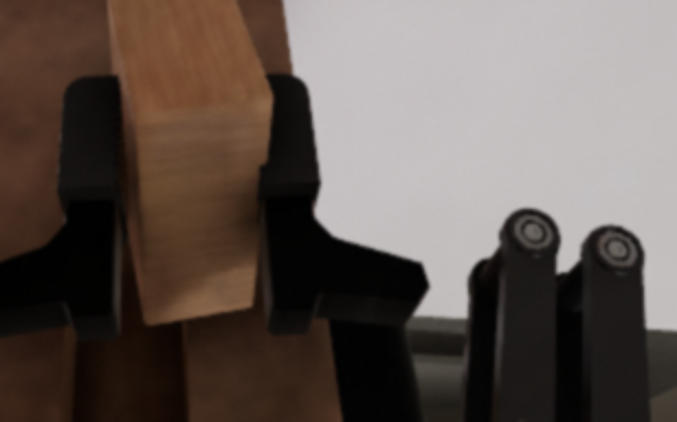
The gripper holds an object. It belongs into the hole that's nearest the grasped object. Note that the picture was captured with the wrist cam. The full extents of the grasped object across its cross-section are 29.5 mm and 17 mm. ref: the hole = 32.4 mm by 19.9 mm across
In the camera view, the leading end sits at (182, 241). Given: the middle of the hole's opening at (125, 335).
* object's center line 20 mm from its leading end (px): (182, 158)
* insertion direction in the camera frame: [-0.05, 0.62, 0.79]
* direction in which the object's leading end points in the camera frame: [-0.02, 0.75, 0.66]
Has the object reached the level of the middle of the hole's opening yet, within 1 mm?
no
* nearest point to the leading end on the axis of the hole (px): (123, 312)
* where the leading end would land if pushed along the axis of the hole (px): (181, 266)
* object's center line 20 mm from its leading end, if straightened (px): (184, 179)
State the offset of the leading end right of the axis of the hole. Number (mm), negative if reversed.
9.6
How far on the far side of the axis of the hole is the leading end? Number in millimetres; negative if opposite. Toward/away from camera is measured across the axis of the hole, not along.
11.8
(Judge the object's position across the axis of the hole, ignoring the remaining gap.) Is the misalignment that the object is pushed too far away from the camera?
Yes
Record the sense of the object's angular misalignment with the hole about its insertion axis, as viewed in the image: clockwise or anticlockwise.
anticlockwise
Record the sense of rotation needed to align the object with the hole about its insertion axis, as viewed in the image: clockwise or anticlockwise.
clockwise
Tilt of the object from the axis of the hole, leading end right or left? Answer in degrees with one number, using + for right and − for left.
0.6
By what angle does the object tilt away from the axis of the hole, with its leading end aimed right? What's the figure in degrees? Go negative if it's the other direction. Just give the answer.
0.6
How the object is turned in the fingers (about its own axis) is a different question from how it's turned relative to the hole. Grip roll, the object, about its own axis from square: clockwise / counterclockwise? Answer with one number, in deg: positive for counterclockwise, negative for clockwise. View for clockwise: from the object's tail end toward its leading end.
9.4
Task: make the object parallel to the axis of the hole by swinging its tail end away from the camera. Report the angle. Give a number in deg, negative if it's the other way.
-10.8
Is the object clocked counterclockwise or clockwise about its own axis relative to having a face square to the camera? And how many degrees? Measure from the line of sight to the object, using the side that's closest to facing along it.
10.8° counterclockwise
